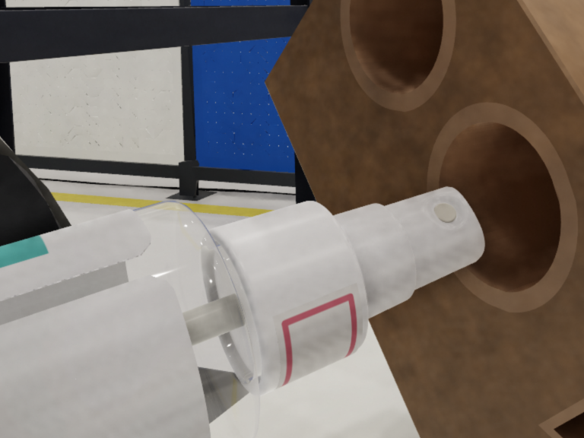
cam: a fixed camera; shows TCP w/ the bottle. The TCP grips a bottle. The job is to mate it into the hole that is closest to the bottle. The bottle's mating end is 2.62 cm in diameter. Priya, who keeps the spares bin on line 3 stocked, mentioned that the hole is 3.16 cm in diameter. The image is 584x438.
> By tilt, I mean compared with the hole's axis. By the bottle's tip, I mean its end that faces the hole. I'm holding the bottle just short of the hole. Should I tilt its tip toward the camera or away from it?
Away from the camera.
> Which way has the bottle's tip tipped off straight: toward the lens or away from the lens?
Toward the lens, by 10.4°.
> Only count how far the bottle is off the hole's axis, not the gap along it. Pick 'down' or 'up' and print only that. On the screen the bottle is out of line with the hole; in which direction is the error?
down
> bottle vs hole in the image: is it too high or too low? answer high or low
low
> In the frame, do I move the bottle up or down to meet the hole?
up
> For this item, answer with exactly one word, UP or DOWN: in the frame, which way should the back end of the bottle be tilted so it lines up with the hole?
UP
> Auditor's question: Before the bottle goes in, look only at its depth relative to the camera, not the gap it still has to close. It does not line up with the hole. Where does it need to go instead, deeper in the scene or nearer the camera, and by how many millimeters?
Nearer the camera, 5.1 mm
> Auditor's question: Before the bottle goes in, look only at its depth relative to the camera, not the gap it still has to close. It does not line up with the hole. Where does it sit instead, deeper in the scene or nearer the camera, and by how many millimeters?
Deeper in the scene, 5.1 mm
